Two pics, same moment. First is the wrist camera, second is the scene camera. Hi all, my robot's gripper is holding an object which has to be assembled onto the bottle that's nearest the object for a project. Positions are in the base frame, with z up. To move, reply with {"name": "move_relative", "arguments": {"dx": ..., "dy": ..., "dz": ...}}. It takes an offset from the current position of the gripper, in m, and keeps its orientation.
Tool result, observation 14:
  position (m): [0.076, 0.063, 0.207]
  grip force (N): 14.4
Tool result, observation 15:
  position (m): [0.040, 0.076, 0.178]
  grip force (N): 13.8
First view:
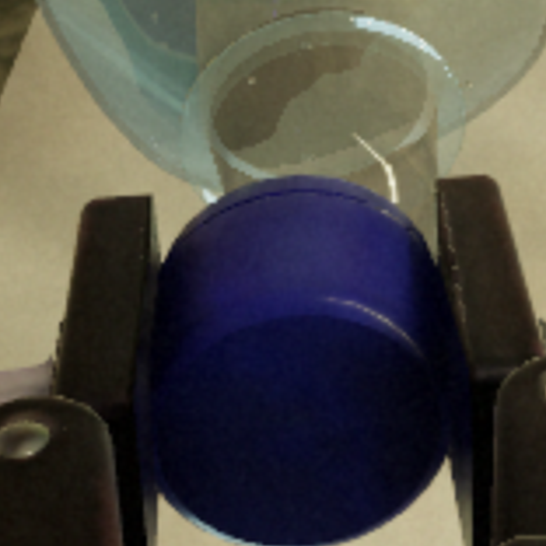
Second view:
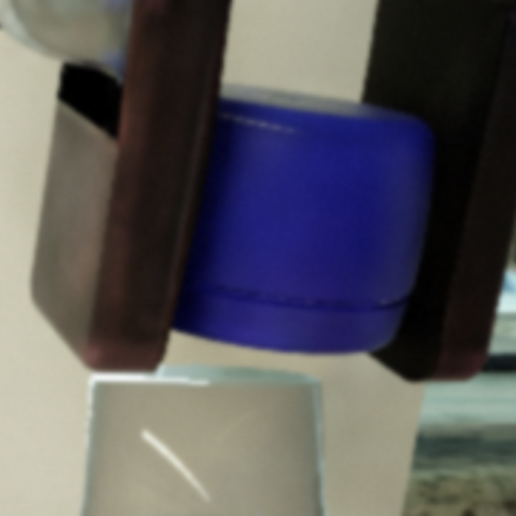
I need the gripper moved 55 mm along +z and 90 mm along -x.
{"name": "move_relative", "arguments": {"dx": -0.090, "dy": 0.000, "dz": 0.055}}

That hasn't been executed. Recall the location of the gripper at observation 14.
[0.076, 0.063, 0.207]

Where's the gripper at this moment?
[0.040, 0.076, 0.178]
